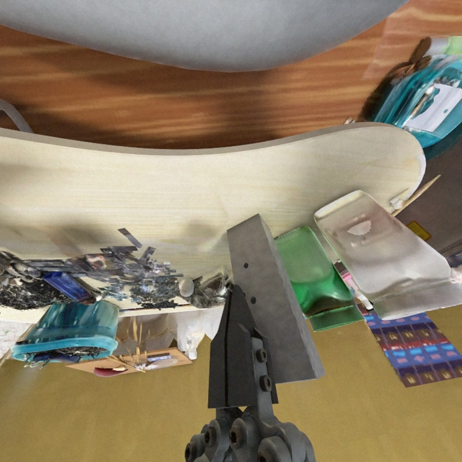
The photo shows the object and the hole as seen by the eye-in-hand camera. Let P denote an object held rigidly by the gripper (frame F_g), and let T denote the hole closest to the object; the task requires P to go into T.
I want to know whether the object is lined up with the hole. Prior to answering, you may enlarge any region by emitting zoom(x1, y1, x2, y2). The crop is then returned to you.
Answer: zoom(190, 240, 290, 340)
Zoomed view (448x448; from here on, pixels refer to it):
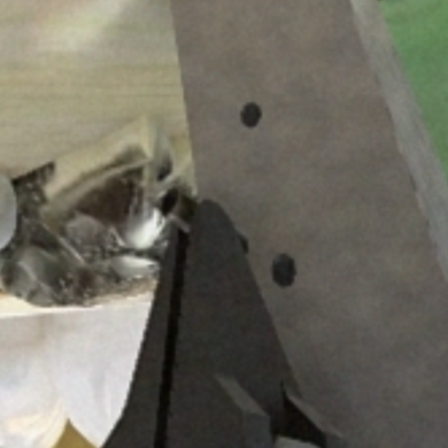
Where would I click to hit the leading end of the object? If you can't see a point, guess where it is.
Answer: [239, 248]
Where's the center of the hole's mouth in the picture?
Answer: [283, 270]
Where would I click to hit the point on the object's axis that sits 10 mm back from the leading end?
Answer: [197, 220]
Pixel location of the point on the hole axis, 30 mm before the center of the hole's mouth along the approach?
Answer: [196, 227]
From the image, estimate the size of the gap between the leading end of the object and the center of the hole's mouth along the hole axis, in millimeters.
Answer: 16.6
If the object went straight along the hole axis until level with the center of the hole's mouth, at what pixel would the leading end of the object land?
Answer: [284, 270]
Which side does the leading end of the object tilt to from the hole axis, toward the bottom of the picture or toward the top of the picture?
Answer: down
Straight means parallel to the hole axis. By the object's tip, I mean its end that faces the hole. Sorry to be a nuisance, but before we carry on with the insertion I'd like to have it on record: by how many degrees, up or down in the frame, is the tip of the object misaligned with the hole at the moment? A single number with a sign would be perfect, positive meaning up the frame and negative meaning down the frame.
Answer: -6°
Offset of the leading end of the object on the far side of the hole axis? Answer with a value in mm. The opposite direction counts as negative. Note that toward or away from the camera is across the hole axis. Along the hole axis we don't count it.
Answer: -0.1
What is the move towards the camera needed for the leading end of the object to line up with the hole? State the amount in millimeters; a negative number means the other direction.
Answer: -0.1
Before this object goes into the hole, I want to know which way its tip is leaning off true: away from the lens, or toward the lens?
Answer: Toward the lens
